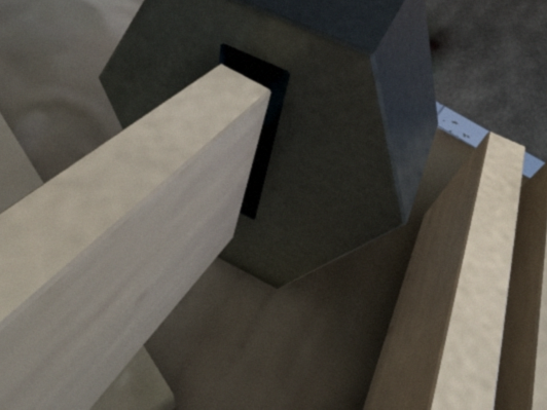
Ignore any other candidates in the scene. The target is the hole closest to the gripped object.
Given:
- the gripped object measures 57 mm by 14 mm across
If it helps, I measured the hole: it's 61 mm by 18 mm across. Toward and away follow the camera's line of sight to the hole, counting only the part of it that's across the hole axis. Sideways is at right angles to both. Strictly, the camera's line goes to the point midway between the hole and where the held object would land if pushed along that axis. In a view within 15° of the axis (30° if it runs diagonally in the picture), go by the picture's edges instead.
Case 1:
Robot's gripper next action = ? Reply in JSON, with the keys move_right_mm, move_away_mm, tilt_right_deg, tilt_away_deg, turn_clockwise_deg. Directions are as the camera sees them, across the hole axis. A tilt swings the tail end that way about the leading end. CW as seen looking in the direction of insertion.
{"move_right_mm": 0.0, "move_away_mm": 0.2, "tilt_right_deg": 6, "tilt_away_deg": 3, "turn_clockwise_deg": -1}
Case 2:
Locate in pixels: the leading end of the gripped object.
(228, 163)
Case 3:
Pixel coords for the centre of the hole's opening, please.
(240, 146)
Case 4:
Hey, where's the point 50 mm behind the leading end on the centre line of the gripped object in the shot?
(81, 305)
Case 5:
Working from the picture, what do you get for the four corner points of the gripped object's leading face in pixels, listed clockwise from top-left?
(220, 61), (272, 89), (233, 237), (197, 214)
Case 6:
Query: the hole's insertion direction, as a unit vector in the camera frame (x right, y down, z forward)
[0.43, -0.64, 0.64]
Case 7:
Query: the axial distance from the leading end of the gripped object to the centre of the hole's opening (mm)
7 mm
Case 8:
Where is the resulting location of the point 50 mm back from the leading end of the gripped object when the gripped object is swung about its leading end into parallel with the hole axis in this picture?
(102, 326)
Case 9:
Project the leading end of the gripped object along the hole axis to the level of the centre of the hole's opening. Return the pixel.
(240, 146)
